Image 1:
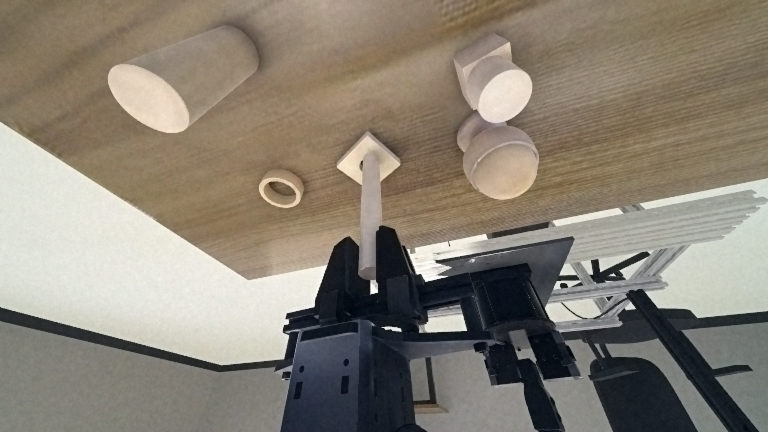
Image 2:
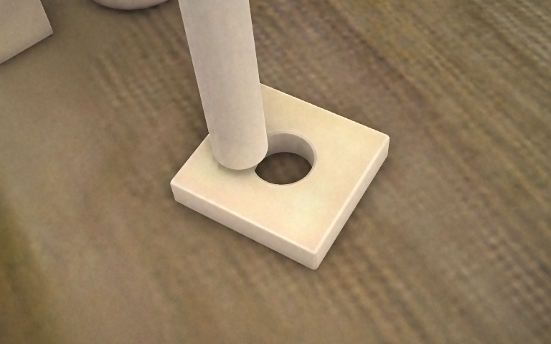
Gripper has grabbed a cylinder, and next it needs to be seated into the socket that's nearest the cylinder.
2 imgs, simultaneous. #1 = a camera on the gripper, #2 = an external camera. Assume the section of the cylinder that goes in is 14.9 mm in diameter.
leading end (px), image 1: (371, 159)
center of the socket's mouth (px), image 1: (368, 166)
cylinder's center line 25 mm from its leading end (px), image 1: (370, 176)
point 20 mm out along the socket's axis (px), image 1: (367, 179)
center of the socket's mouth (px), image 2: (282, 157)
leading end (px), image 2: (240, 148)
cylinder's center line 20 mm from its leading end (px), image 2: (232, 98)
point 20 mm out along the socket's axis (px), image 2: (279, 110)
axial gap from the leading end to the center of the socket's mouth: 4.4 mm
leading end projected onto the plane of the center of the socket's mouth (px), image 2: (242, 157)
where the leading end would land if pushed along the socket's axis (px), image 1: (371, 156)

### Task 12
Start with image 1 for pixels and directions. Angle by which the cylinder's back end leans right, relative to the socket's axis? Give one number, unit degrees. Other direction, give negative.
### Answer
+1

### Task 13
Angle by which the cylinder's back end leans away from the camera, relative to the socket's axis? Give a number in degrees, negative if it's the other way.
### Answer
0

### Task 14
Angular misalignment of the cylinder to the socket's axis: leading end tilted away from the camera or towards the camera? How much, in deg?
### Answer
0°

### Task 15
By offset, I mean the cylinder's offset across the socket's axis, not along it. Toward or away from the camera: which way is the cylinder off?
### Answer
Toward the camera

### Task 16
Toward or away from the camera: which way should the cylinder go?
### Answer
Away from the camera

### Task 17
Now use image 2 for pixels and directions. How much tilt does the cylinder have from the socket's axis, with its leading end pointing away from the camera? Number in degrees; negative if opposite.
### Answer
-1
